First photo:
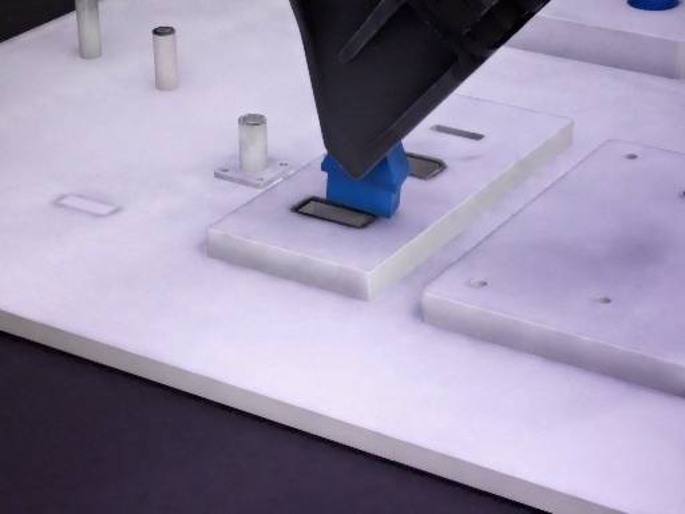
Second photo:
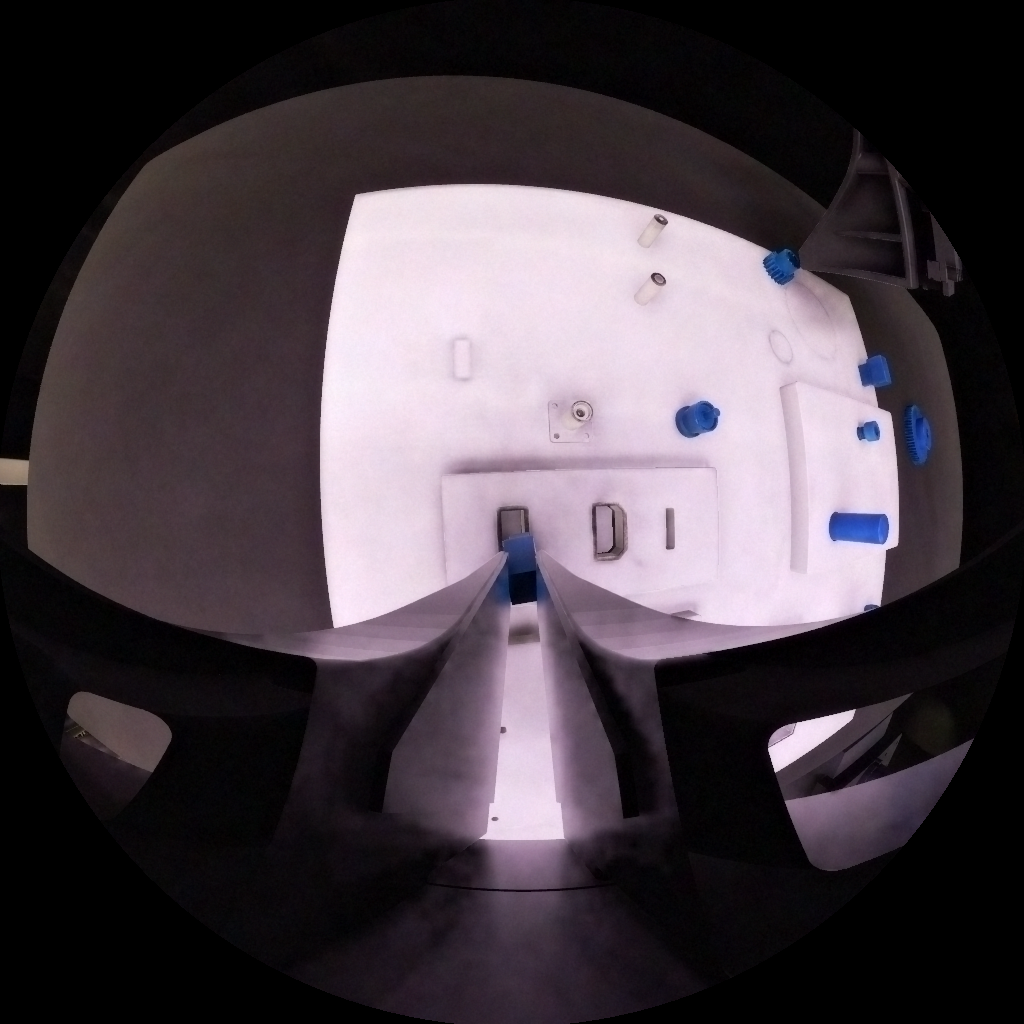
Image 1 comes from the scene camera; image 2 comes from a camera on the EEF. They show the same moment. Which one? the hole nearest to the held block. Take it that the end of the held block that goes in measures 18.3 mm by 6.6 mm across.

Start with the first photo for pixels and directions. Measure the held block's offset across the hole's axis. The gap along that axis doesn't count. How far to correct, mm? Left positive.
7.2 mm

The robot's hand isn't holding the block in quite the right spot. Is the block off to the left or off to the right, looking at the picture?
It's off to the right.

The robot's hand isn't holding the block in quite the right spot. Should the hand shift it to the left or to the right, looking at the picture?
It should shift it to the left.

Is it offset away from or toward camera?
Toward

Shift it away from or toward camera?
Away

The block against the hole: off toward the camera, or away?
toward the camera

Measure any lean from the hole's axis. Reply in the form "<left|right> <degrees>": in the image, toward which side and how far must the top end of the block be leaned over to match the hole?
left 4.2

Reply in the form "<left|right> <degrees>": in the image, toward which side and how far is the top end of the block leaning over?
right 4.2

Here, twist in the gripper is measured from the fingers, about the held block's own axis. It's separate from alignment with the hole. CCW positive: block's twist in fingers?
+8.9°

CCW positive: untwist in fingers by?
-8.9°

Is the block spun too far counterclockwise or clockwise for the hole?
Counterclockwise

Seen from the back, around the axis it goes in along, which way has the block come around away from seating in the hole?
Counterclockwise

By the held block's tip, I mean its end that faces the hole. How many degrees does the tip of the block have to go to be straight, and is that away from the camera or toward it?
13.1°, toward the camera

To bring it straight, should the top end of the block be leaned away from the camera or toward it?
Lean it 13.1 degrees away from the camera.

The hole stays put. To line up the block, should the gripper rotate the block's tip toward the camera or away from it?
Rotate the tip 13.1° toward the camera.
